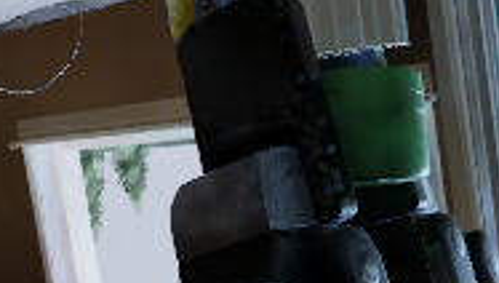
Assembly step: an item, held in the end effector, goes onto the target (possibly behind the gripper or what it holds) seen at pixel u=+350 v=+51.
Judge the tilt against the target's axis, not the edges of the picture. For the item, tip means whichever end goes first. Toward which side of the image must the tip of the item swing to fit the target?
Left
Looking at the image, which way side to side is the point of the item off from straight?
Right
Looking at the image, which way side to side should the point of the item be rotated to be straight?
Left
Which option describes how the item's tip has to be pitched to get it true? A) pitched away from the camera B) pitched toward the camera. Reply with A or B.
B
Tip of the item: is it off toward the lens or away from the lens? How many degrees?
Away from the lens, 12°
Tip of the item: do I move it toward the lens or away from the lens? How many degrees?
Toward the lens, 12°
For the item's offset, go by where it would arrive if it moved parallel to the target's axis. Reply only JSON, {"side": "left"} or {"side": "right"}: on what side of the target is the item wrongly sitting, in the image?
{"side": "left"}
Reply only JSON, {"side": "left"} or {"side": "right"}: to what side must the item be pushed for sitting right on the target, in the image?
{"side": "right"}
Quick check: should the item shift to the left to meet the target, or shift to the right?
It should shift to the right.
